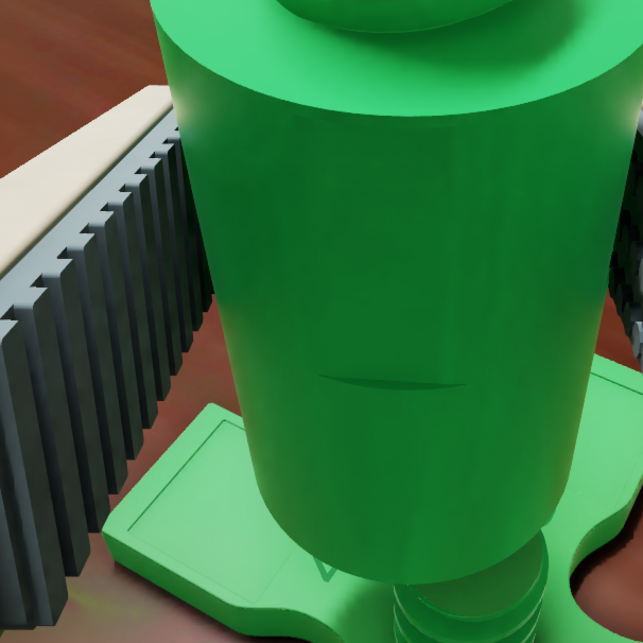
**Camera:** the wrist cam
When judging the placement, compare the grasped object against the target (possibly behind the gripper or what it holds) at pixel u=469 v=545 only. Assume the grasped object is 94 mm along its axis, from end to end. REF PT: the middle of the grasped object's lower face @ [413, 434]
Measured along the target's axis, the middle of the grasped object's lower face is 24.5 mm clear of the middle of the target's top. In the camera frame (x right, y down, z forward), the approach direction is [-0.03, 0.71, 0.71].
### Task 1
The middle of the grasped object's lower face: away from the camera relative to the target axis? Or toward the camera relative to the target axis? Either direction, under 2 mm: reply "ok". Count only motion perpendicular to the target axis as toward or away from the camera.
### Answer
Away

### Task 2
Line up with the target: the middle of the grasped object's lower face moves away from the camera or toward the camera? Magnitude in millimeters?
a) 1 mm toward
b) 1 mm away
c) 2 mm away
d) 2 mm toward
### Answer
d

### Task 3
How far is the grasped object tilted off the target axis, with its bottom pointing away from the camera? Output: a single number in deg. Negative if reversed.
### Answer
0

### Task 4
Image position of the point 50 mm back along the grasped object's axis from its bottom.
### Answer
[411, 129]

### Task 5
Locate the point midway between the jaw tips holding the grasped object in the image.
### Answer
[412, 185]

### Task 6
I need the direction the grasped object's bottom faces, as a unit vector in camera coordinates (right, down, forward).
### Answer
[-0.02, 0.71, 0.71]

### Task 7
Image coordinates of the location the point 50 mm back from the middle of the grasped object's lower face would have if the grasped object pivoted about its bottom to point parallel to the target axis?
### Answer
[414, 129]

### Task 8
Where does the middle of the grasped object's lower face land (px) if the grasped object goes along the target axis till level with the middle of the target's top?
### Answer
[413, 528]

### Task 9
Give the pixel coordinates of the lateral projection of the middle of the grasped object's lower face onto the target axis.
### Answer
[477, 452]
